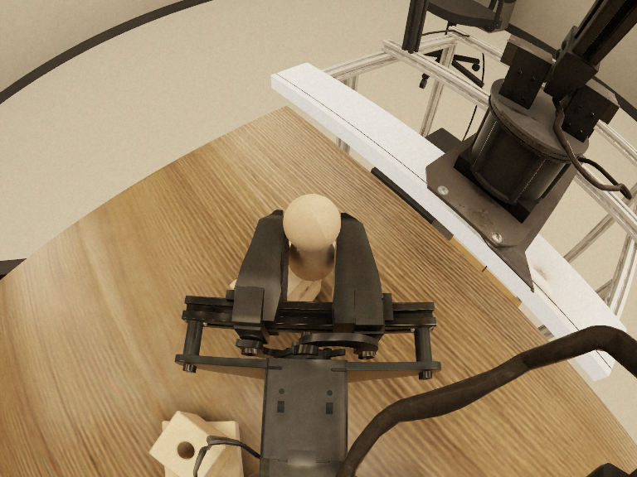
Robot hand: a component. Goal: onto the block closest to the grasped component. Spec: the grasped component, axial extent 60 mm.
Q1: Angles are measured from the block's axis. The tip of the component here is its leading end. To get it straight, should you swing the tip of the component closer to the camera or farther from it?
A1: closer
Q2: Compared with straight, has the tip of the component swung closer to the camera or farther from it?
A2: farther
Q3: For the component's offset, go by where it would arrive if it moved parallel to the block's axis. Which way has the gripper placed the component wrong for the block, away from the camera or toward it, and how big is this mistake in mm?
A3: Toward the camera, 6 mm.
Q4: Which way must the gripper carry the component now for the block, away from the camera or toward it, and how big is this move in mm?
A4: Away from the camera, 6 mm.
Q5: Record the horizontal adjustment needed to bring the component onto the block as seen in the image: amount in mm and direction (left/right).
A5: 14 mm left
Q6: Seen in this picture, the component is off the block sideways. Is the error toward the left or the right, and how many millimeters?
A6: Toward the right, 14 mm
